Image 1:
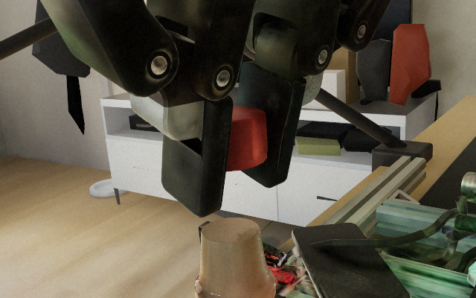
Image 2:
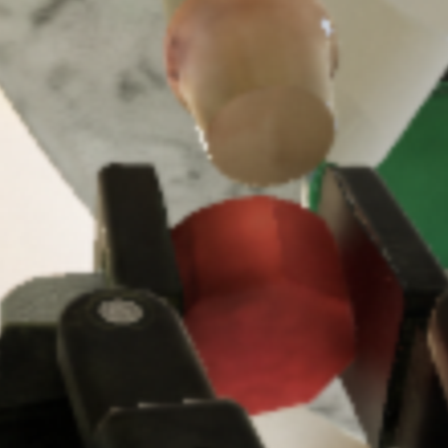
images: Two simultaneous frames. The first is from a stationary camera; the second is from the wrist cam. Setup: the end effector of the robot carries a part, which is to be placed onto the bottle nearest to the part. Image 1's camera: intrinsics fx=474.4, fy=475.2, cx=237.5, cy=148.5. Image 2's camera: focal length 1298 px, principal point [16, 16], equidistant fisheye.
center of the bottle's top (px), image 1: [229, 229]
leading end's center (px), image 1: [228, 159]
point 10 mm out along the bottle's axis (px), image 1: [227, 199]
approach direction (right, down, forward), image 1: [0.07, 0.96, 0.27]
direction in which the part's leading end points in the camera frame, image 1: [0.07, 0.96, 0.28]
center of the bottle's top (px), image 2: [271, 138]
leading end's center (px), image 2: [243, 268]
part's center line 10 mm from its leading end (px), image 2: [254, 326]
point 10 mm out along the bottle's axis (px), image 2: [282, 186]
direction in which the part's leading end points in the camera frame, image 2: [0.01, -0.55, 0.84]
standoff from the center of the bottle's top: 20.5 mm
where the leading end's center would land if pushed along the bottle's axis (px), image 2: [226, 164]
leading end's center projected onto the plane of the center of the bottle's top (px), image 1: [232, 219]
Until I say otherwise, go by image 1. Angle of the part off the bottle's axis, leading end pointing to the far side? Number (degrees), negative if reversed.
0
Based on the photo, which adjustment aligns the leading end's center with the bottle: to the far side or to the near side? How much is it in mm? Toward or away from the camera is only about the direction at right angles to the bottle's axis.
7.3 mm to the near side
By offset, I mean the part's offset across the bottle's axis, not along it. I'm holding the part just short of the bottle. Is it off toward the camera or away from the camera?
It's off away from the camera.
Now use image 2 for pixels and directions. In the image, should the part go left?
No
